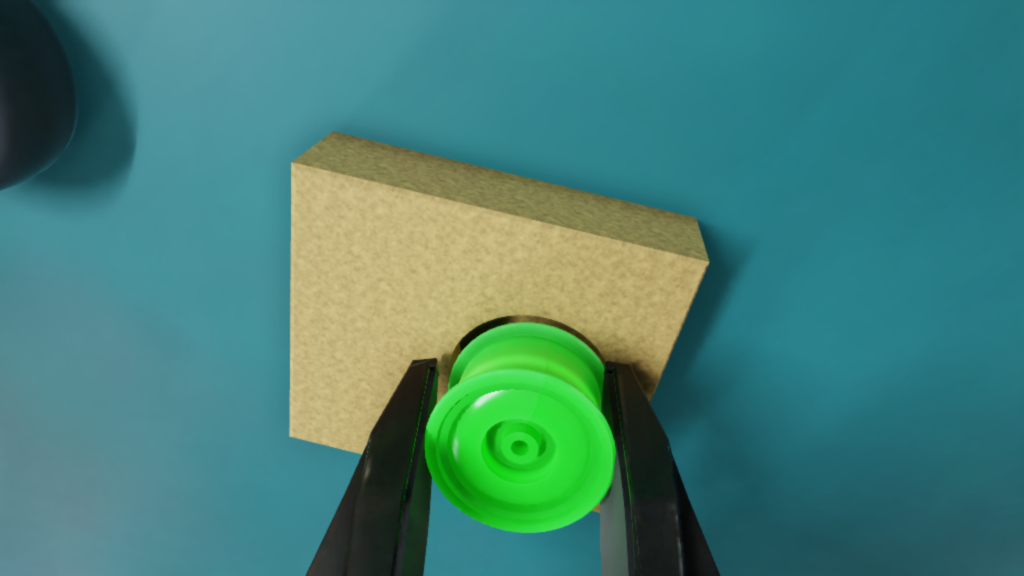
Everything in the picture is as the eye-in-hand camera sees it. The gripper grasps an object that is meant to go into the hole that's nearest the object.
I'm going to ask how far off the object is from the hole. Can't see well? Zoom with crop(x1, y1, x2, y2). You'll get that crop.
crop(360, 220, 700, 560)
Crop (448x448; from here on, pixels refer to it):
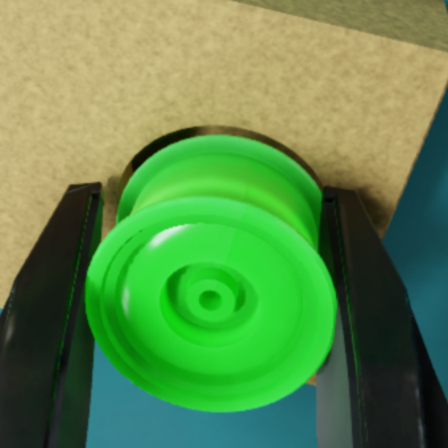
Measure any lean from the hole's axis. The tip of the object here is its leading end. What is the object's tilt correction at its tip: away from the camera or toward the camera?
The tip needs 10° toward the camera.
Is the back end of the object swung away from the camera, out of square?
No
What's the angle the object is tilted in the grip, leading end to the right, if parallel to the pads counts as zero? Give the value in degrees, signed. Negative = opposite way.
5
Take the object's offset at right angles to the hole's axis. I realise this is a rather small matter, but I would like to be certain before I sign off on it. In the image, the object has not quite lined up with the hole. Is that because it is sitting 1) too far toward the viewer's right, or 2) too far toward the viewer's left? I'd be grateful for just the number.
1
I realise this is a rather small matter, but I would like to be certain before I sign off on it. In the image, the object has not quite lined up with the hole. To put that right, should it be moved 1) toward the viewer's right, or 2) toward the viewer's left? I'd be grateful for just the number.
2
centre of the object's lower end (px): x=223, y=232
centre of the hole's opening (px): x=221, y=216
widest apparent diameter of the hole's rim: 217 px
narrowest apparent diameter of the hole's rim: 169 px
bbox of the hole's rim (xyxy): [115, 125, 331, 296]
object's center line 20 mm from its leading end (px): x=208, y=309
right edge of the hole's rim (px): x=329, y=235
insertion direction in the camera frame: [0.13, -0.50, 0.85]
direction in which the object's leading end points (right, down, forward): [0.13, -0.35, 0.93]
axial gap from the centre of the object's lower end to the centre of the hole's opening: 0.4 cm
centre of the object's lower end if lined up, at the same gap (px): x=219, y=230
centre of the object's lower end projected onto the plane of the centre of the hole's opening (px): x=226, y=218
